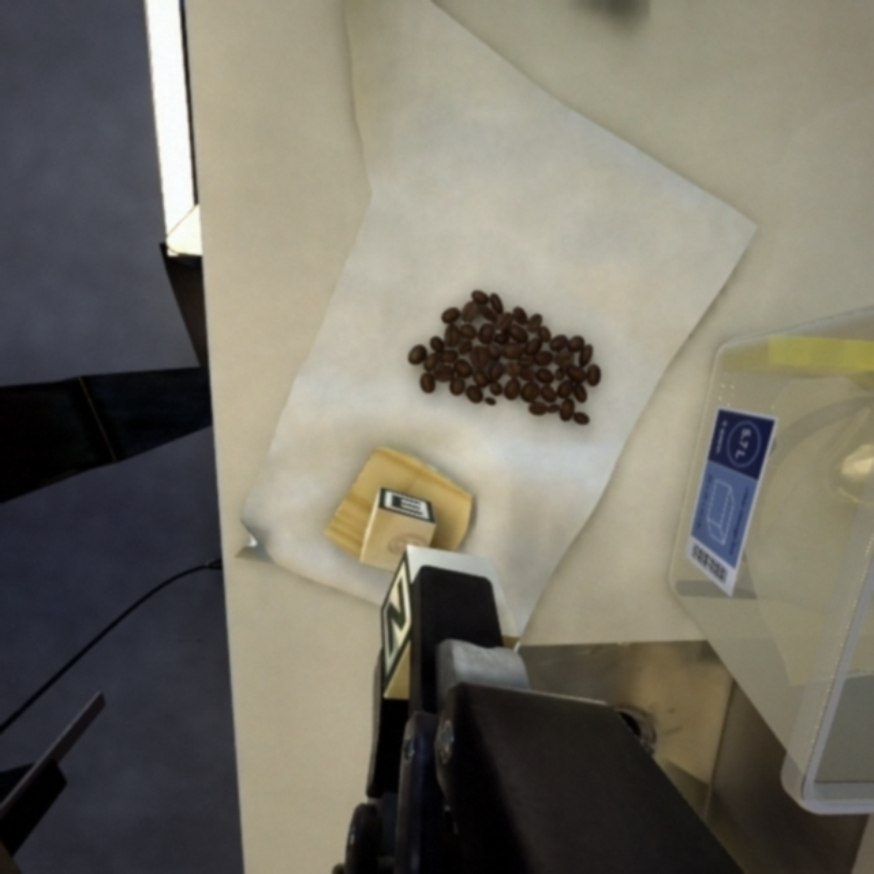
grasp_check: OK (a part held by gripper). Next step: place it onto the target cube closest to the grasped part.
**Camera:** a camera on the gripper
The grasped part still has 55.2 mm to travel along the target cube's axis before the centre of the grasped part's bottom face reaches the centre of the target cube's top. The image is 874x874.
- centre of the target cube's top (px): (398, 544)
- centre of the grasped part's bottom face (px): (435, 584)
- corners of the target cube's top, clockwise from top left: (376, 507), (437, 524), (418, 579), (358, 564)
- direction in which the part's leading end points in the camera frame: [-0.15, -0.45, 0.88]
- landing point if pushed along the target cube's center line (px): (424, 519)
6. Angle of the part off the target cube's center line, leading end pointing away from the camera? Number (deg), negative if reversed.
-16
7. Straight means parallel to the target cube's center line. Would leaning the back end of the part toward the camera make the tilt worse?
No
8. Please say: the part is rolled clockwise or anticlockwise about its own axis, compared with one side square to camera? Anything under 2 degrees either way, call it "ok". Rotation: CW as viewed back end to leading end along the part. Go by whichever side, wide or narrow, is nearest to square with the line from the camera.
clockwise
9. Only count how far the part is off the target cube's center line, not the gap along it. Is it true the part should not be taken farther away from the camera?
No
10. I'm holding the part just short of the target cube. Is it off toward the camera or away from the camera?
It's off toward the camera.
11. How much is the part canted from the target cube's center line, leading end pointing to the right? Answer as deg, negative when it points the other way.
-2
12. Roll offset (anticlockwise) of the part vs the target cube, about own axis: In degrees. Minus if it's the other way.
0
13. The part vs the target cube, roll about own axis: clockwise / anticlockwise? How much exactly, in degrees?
0 degrees
